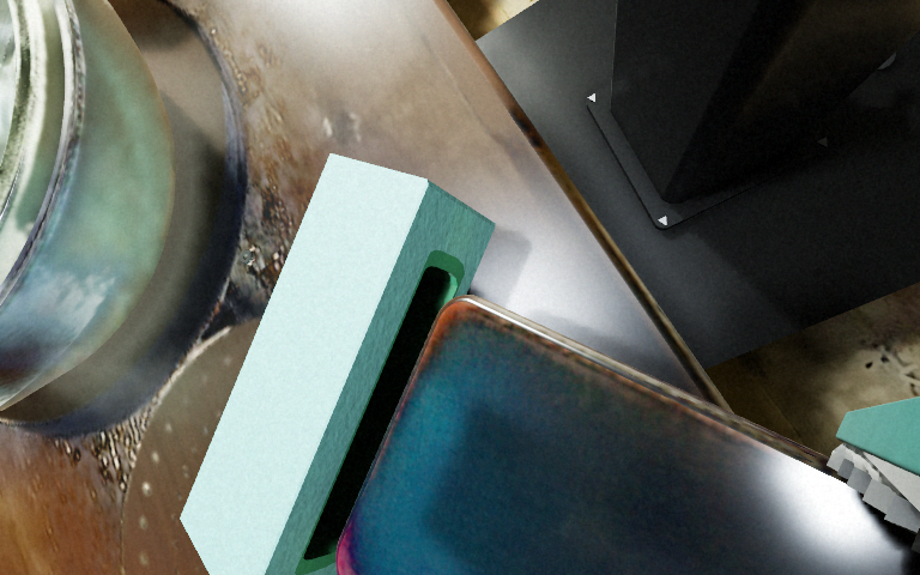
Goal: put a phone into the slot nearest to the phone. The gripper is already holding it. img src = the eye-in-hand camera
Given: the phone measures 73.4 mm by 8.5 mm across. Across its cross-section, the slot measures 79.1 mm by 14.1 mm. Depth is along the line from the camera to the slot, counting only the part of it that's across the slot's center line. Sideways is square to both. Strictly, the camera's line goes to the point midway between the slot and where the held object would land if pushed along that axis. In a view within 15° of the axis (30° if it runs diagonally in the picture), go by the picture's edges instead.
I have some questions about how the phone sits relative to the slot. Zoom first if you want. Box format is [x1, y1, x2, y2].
[220, 85, 710, 575]
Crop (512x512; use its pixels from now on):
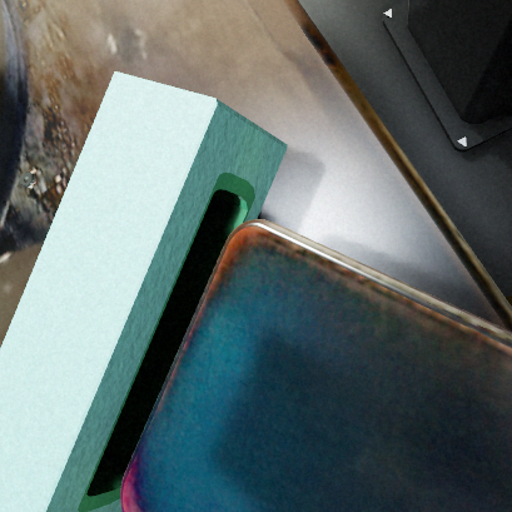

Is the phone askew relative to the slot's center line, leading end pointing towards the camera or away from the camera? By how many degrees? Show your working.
Leading end at (183, 357)
30 mm back along its center line: (283, 439)
If it were straight, that would be at (283, 439)
The difference has a component of 0.2 px towards the camera
At about 1.99 px/mm, that's 0.2 / 1.99 = 0.1 mm
Its tail end leans asin(0.1 / 30) = 0° that way
Answer: 0°

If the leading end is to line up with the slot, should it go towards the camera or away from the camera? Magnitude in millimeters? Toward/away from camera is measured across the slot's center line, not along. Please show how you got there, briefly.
Leading end at (183, 357), slot at (171, 344)
Gap along the axis ≈ 6.9 mm
Pushed straight in, it lands at (165, 342)
Its miss has a component of 6.0 px towards the camera
Scale that way ≈ 2.55 px/mm
Offset = 6.0 / 2.55 = 2.4 mm
Answer: away, 2.4 mm

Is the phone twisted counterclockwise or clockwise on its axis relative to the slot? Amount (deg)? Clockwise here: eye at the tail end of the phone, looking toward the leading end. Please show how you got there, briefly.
Across its leading end, its midline runs from (126, 486) to (240, 225)
Matched to the slot, that would run from (127, 486) to (240, 225)
So it's rolled about 1° clockwise
Answer: clockwise, 1°

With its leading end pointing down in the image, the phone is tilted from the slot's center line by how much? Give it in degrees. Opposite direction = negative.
0

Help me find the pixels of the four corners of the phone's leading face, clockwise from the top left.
(230, 221), (250, 228), (139, 483), (113, 491)

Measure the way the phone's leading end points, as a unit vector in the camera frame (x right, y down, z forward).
[-0.72, -0.33, 0.61]

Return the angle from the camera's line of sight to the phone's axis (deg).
55°

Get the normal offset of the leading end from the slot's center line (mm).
2.4 mm
